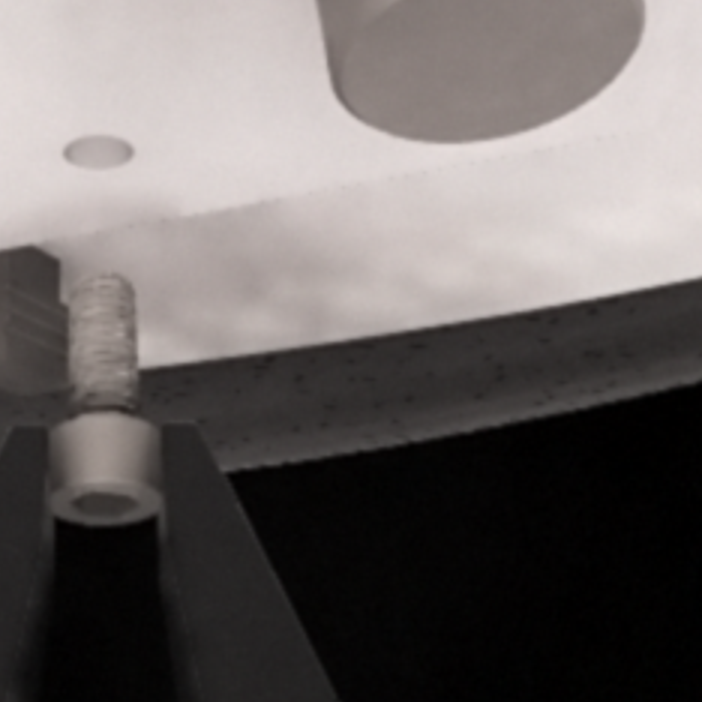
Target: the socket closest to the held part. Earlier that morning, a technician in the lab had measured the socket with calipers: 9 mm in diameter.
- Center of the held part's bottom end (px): (102, 290)
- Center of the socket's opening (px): (98, 154)
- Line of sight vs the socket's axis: 60 degrees
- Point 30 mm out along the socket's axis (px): (101, 379)
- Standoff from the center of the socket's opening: 18.0 mm
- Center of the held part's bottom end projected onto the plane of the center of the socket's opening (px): (100, 162)
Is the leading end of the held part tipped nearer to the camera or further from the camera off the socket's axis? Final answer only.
Further
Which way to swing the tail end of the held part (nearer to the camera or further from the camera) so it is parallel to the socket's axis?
Further
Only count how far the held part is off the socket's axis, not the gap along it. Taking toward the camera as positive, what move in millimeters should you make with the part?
2.2 mm
